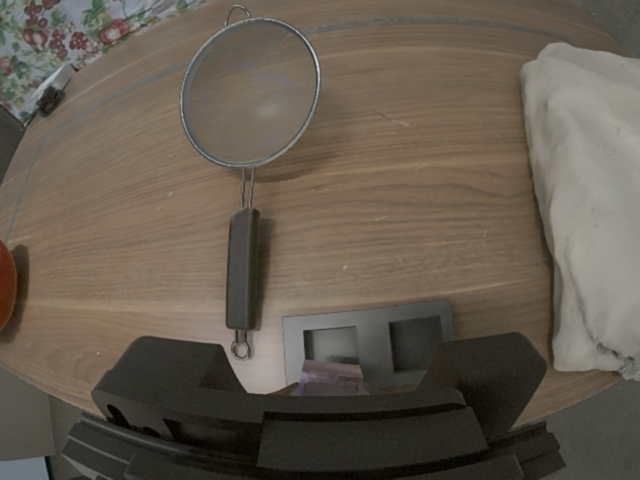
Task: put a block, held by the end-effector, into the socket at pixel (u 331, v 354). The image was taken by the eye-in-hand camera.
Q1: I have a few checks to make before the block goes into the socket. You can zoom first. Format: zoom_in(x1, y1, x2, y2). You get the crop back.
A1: zoom_in(200, 240, 420, 460)
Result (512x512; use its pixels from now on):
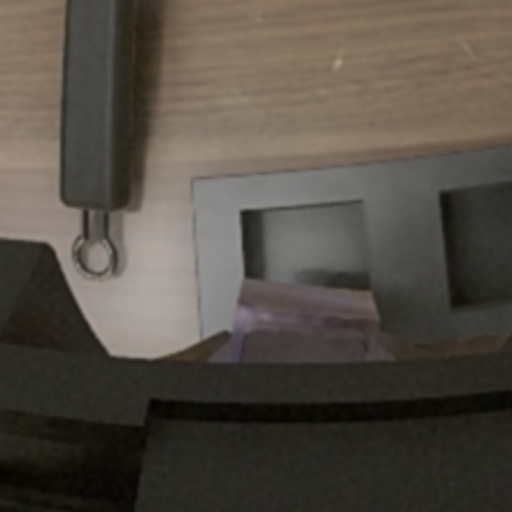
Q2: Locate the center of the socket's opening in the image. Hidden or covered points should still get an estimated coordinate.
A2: (305, 266)
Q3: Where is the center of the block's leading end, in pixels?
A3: (298, 342)
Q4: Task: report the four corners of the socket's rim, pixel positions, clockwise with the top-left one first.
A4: (239, 210), (362, 199), (373, 322), (247, 330)
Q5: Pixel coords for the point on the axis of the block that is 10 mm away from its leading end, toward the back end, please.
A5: (298, 359)
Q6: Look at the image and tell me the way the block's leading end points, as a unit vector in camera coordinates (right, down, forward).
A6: [0.02, 0.08, 1.00]
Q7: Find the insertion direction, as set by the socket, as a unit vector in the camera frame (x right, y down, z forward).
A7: [0.15, 0.35, 0.93]
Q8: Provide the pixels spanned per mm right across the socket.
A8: 3.7
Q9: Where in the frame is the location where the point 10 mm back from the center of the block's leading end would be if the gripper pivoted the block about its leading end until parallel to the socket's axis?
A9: (293, 348)
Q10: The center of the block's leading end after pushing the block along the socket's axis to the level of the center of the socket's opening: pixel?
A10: (303, 336)
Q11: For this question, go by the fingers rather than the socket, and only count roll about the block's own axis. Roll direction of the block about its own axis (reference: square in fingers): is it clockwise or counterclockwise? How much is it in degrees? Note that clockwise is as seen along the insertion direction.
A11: 7° clockwise
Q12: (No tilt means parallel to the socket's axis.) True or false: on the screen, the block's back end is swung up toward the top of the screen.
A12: False
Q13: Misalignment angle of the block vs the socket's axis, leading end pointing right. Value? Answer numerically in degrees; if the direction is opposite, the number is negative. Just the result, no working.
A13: -7
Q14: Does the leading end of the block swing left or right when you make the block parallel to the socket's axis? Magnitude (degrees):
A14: 7° right
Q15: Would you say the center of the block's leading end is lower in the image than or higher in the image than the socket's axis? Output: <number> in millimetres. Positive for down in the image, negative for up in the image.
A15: 19.3
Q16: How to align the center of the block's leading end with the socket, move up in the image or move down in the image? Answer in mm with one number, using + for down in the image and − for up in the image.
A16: -19.3
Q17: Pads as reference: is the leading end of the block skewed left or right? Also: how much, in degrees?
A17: 0°
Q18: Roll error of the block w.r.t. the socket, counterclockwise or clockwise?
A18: clockwise
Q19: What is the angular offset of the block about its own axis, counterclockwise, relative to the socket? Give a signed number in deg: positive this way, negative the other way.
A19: -13
